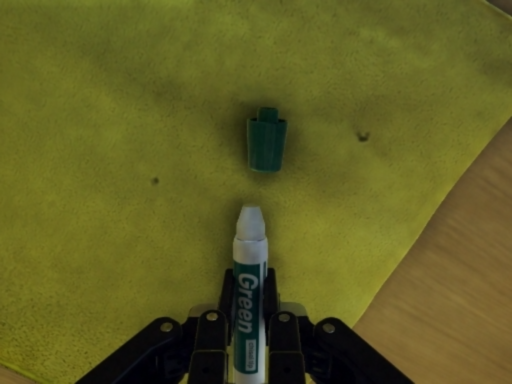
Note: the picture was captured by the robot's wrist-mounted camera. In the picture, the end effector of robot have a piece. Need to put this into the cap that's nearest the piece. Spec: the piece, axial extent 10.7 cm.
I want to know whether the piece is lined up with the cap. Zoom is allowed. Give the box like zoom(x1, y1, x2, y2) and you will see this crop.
zoom(170, 150, 350, 330)
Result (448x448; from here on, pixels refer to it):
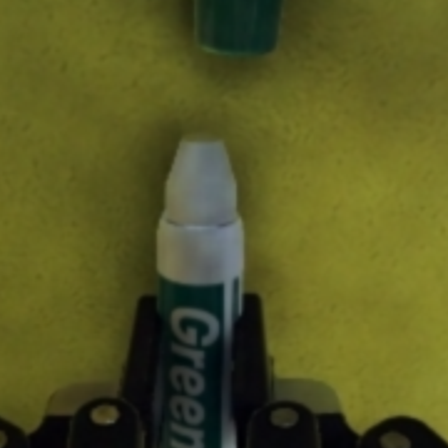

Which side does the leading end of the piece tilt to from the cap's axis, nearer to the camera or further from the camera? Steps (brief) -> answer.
Leading end at [201, 137]
50 mm back along its center line: [198, 364]
If it were straight, that would be at [193, 350]
The difference has a component of 15.6 px nearer to the camera
At about 2.78 px/mm, that's 15.6 / 2.78 = 5.6 mm
Its back end leans asin(5.6 / 50) = 6° that way, so its leading end points further from the camera
So: Further

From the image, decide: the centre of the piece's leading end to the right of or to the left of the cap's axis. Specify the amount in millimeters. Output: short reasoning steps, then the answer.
Leading end at [201, 137], cap at [236, 44]
Gap along the axis ≈ 19.6 mm
Pushed straight in, it lands at [205, 43]
Its miss has a component of 30.9 px to the left
Scale that way ≈ 5.17 px/mm
Offset = 30.9 / 5.17 = 6.0 mm
So: Left, 6.0 mm

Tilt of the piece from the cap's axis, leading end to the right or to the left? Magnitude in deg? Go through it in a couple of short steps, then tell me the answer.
Leading end at [201, 137]
50 mm back along its center line: [198, 364]
If it were straight, that would be at [193, 350]
The difference has a component of 6.8 px to the right
At about 4.62 px/mm, that's 6.8 / 4.62 = 1.5 mm
Its back end leans asin(1.5 / 50) = 2° that way, so its leading end points to the left
So: Left, 2°

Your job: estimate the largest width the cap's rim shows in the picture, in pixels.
76 px

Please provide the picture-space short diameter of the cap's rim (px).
19 px

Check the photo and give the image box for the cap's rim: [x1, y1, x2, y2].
[198, 35, 274, 55]

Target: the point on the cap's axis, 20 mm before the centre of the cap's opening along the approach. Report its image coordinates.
[231, 141]

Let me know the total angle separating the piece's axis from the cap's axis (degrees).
7°
